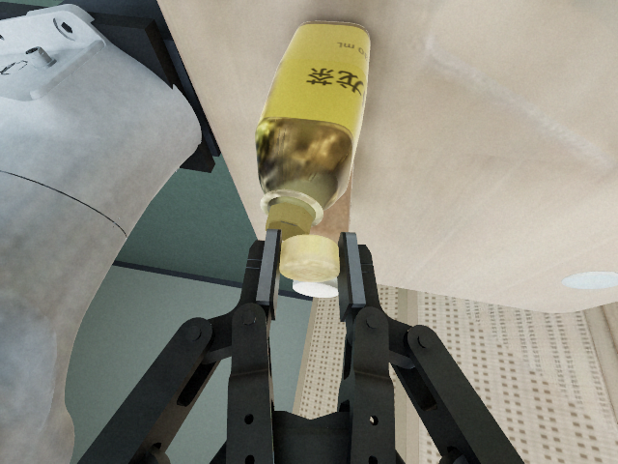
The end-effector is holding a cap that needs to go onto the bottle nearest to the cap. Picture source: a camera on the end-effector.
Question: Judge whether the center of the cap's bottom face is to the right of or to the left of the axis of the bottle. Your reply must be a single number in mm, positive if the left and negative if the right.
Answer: -13.4
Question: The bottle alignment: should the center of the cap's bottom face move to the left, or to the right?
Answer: Left
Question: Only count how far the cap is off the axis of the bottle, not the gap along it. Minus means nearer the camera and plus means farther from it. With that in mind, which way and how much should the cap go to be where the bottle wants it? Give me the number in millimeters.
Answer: +2.3 mm
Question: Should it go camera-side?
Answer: No.
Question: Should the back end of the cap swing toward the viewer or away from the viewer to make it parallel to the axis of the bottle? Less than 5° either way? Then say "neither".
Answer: neither
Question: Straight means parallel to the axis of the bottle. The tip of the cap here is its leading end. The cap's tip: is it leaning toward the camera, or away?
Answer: away
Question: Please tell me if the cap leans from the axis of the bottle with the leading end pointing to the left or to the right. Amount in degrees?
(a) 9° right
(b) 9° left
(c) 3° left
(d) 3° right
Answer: b
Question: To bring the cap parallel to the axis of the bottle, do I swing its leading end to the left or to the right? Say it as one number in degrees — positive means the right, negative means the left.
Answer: +9
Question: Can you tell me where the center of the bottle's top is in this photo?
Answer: (286, 232)
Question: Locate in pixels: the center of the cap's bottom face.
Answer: (309, 247)
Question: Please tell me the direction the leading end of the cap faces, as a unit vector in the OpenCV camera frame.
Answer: [0.04, -0.87, 0.49]
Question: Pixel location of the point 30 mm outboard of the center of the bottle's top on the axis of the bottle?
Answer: (272, 285)
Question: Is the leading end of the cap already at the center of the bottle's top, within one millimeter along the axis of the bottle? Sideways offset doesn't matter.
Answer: No
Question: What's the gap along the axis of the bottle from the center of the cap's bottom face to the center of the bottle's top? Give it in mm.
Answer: 6.8 mm
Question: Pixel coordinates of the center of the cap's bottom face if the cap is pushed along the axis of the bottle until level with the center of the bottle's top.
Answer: (311, 235)
